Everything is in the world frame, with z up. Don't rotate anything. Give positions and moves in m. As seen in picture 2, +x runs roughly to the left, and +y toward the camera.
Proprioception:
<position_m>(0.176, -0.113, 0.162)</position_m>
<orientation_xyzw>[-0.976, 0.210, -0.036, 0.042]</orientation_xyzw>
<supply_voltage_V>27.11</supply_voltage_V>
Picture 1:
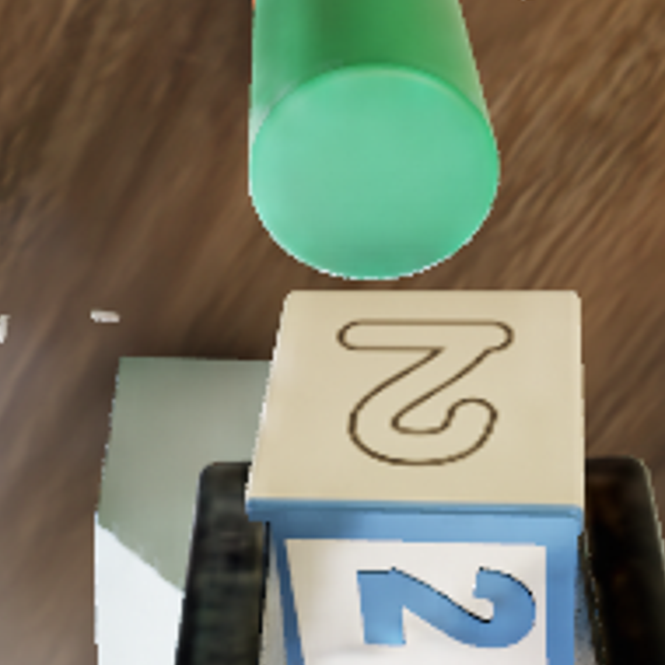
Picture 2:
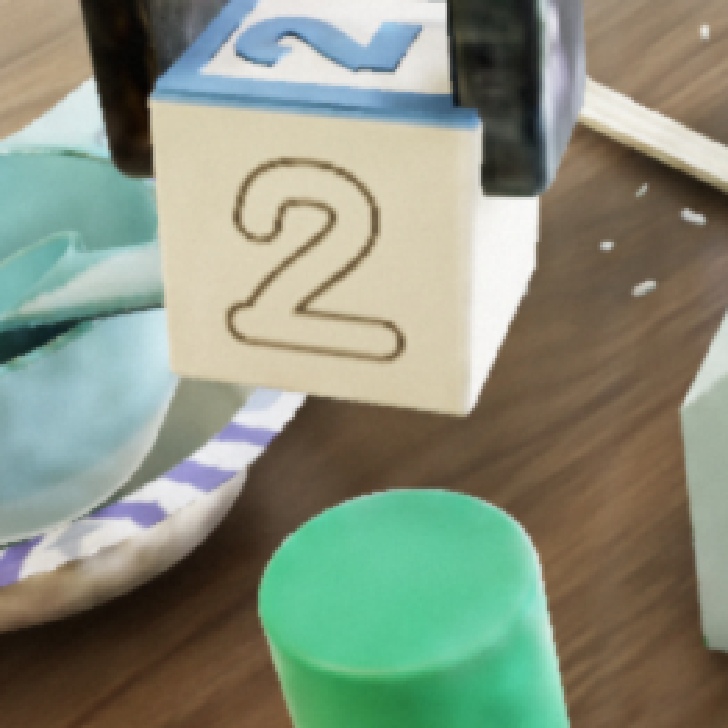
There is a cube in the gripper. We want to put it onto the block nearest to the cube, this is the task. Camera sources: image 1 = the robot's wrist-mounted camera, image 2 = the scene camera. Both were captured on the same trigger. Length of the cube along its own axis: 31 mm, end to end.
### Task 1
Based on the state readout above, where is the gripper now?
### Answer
(0.176, -0.113, 0.162)
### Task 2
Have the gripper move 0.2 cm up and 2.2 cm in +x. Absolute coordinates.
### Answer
(0.198, -0.113, 0.164)
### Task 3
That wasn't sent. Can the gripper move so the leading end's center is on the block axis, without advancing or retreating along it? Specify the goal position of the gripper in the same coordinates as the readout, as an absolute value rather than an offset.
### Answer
(0.178, -0.096, 0.162)
